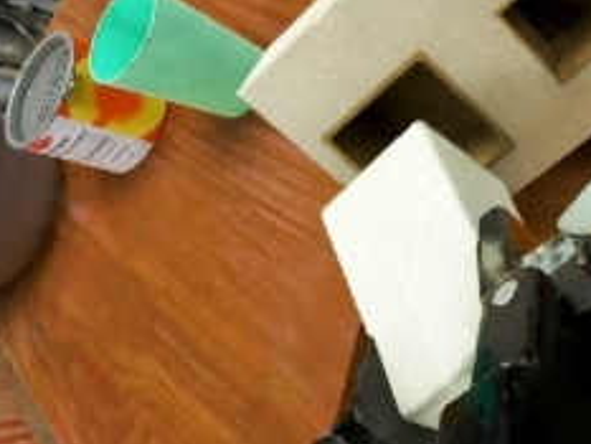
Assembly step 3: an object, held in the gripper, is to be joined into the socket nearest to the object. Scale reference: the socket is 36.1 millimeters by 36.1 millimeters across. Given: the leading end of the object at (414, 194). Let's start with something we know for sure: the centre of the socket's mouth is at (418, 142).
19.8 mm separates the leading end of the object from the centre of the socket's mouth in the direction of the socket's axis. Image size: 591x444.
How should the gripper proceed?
Tilt the object's tail end 20° to the left and 8° nearer to the camera, pivoting on its leading end. Shift the object 4.5 mm nearer to the camera. Then guide it straight in.

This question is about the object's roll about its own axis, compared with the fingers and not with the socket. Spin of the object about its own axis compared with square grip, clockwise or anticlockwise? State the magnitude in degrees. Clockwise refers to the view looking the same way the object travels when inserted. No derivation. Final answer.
1° anticlockwise

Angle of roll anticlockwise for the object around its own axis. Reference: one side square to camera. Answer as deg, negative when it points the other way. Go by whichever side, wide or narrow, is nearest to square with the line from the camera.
25
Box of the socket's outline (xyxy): [328, 57, 509, 217]
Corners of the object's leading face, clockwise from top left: (317, 212), (418, 115), (502, 178), (410, 262)
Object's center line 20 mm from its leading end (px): (439, 250)
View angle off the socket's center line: 29°
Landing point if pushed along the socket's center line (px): (417, 156)
